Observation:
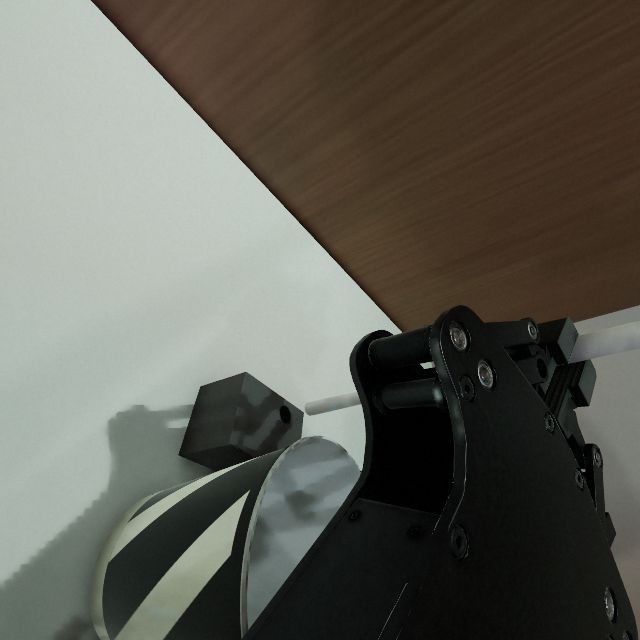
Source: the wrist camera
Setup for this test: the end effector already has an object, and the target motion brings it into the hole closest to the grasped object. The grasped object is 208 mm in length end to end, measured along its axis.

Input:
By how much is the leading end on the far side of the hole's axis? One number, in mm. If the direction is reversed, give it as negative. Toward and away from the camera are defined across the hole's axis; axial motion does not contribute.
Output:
-5.4

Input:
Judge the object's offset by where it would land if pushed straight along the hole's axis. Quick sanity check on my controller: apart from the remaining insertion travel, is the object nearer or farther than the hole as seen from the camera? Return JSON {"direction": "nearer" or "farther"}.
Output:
{"direction": "nearer"}

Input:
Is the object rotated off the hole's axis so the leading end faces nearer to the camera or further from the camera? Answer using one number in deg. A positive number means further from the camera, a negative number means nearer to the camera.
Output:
15

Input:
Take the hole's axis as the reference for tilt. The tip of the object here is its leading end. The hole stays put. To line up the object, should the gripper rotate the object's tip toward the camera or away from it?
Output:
Rotate the tip 15° toward the camera.

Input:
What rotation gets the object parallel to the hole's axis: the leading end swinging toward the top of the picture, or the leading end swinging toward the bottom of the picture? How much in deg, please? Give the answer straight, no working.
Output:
0 deg

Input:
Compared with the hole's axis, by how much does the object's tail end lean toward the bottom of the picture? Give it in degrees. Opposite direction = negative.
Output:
0

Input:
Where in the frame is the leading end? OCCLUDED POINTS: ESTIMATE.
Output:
[309, 408]

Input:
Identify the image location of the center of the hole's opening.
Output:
[285, 414]

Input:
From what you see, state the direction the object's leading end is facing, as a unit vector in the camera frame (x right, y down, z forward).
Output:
[-0.68, 0.31, 0.66]

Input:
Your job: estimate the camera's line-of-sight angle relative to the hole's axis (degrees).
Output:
54 deg

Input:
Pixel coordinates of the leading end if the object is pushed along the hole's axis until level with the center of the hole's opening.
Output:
[280, 415]

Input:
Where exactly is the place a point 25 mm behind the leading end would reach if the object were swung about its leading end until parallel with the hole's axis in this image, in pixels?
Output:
[347, 400]

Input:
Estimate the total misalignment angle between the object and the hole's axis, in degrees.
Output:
15 deg
